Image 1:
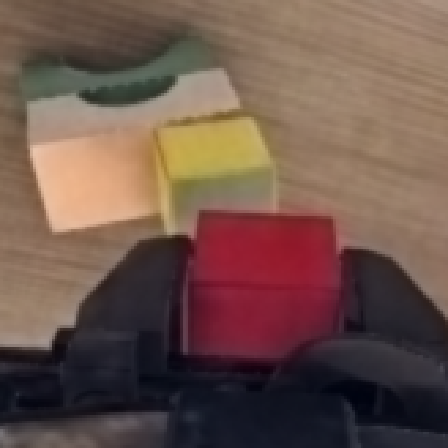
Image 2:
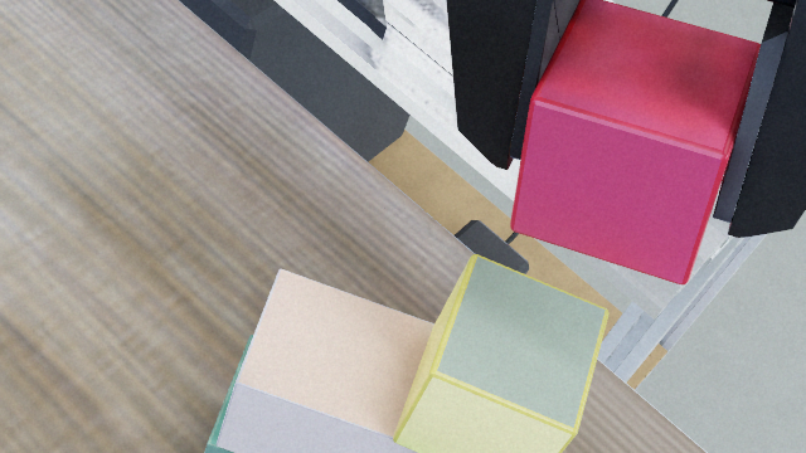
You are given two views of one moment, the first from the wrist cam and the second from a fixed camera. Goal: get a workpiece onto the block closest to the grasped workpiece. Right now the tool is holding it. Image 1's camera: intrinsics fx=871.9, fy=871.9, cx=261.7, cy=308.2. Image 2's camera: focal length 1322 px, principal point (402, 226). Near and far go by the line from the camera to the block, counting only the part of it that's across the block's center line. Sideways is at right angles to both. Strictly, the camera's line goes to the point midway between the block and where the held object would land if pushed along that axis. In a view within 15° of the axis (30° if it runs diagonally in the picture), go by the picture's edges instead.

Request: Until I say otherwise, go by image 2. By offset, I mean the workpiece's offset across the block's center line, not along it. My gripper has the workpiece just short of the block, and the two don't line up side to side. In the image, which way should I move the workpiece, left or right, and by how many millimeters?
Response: Left, 0.8 mm
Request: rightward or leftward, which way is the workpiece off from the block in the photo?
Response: rightward
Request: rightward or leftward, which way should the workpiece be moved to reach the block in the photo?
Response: leftward
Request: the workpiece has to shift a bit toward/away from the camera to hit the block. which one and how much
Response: toward, 9.7 mm
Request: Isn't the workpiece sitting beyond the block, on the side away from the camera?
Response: Yes
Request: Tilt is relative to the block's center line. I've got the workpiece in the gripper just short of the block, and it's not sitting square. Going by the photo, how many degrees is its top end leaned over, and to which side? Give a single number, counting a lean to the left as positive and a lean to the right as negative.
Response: 13°
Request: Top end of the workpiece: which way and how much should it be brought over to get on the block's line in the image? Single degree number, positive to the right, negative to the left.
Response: 13°
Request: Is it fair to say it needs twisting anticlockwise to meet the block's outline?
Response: Yes
